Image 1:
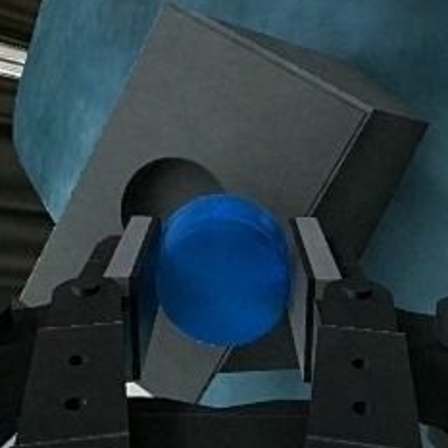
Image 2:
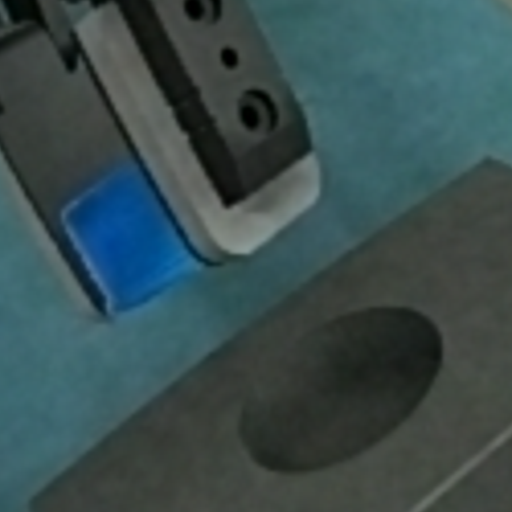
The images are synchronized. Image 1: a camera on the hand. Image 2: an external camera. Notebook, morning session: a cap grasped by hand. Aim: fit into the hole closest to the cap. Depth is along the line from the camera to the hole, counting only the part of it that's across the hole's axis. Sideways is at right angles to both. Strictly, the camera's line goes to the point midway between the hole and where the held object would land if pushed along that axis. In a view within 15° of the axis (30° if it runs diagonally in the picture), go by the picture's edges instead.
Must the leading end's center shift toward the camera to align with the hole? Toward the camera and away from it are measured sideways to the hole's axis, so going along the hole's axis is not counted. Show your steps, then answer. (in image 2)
Image 2: leading end at [198, 257], hole at [337, 383]
Image 1: leading end at [223, 255], hole at [174, 216]
Let g be the gap along the axis, d the offset away from image 2's camera, and s the offset to the right in image 2
s ≈ -8.4 mm
In image 2 it looks 27.3 mm out along the axis: 0.84 g + 0.54 d + 0.02 s = 27.3
In image 1 it looks 14.4 mm across the axis (down is positive): 0.92 d + 0.39 s = 14.4
Solving: g = 20.3 mm, d = 19.2 mm
Answer: yes
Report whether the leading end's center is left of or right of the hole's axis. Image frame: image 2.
left
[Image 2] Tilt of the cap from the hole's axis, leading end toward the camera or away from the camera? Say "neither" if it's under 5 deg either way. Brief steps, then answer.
If it were straight, the cap would be seen about 67° from end-on
It's seen about 86° from end-on
Its tail end leans 86 - 67 = 19° away from the camera, so its leading end points toward the camera
Answer: toward
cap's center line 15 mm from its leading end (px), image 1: [223, 283]
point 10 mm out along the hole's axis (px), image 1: [162, 223]
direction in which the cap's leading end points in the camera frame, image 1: [0.02, -0.24, 0.97]
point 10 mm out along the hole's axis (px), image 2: [307, 331]
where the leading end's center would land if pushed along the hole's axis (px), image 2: [258, 358]
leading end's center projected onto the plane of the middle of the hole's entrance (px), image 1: [243, 236]
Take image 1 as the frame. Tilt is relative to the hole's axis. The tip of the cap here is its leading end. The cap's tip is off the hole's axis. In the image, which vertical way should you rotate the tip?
Down
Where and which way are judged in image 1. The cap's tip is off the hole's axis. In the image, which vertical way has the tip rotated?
Up
